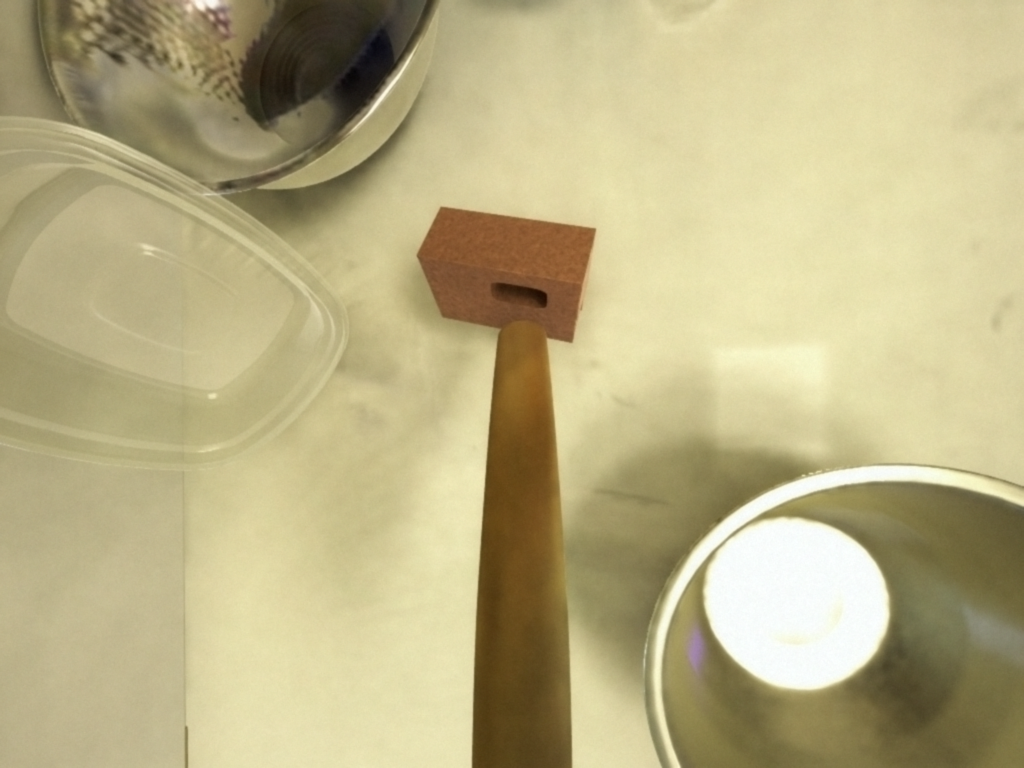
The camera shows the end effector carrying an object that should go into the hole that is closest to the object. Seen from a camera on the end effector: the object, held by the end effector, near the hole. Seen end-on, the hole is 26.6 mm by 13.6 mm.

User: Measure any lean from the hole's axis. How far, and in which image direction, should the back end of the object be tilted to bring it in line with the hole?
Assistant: 12° to the left
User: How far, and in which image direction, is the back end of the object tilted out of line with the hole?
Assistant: 12° to the right
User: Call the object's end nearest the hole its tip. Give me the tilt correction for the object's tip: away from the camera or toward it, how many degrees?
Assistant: Toward the camera, 15°
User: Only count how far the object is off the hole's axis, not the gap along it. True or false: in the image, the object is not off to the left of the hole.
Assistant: True
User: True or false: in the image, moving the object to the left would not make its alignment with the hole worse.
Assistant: True
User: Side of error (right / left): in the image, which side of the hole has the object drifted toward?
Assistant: Right
